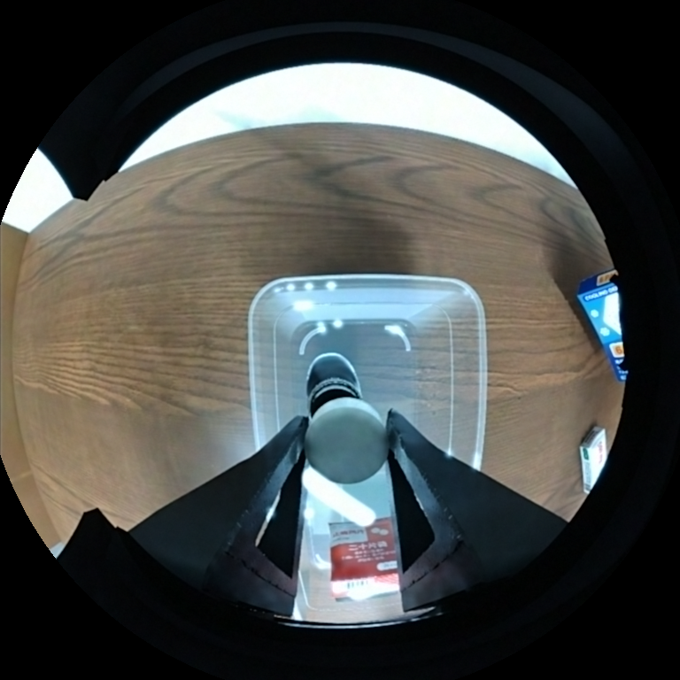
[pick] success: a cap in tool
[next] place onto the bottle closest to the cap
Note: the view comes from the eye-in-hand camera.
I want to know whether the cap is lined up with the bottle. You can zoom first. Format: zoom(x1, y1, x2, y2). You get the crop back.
zoom(270, 360, 410, 500)
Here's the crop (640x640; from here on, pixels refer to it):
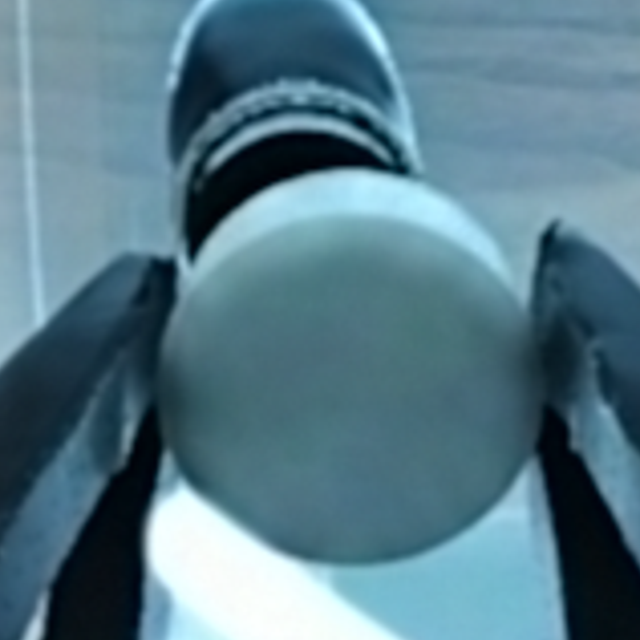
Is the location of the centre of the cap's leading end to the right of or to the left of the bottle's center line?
right
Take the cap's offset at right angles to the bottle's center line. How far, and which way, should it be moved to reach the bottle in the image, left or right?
2.7 mm left
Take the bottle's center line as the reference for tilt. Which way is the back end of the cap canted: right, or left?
It's canted left.
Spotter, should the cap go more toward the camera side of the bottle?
Yes
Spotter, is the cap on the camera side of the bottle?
No
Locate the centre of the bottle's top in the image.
[303, 244]
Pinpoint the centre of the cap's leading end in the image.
[350, 338]
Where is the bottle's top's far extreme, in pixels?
[324, 353]
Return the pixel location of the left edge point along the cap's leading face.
[181, 362]
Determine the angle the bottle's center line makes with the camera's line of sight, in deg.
15 degrees
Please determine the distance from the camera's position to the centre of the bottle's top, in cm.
11.7 cm
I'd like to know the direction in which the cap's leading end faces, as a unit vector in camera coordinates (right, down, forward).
[0.03, 0.05, 1.00]
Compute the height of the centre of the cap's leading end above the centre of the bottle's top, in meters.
0.0206 m
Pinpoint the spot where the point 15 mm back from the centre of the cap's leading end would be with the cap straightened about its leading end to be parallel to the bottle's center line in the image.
[366, 406]
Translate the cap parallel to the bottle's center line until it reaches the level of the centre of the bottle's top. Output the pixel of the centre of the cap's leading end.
[335, 272]
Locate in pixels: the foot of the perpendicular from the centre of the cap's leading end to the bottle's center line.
[312, 306]
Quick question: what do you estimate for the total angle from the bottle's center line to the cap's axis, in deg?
4 degrees
